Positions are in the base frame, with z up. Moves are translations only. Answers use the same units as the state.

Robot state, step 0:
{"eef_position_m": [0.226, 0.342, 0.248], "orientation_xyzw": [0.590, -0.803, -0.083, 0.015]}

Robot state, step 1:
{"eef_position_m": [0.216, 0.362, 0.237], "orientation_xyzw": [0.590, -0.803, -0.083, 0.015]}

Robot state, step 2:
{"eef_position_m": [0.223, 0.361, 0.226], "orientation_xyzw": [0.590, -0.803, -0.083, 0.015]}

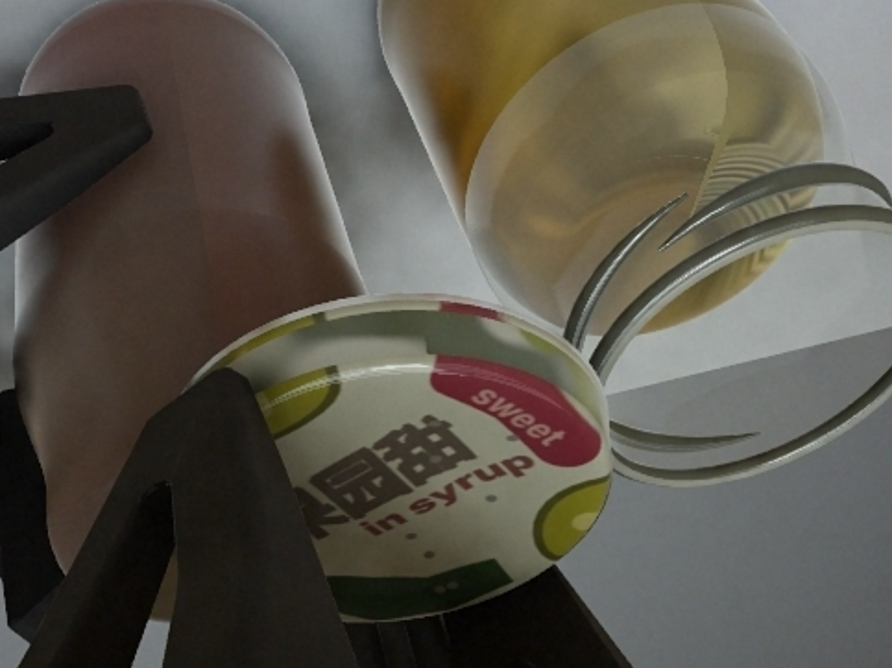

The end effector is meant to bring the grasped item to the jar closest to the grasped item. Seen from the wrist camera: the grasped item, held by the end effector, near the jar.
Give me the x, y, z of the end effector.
[0.223, 0.361, 0.226]
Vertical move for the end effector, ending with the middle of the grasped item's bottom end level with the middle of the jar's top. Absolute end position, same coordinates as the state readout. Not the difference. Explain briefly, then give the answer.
Now at [0.223, 0.361, 0.226]
Move by [0.000, 0.000, -0.008]
x: 0.223 + 0.000 = 0.223
y: 0.361 + 0.000 = 0.361
z: 0.226 - 0.008 = 0.218
So: [0.223, 0.361, 0.218]
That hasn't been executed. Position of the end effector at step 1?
[0.216, 0.362, 0.237]
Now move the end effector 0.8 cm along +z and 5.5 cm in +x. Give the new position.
[0.278, 0.361, 0.234]
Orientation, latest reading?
[0.590, -0.803, -0.083, 0.015]
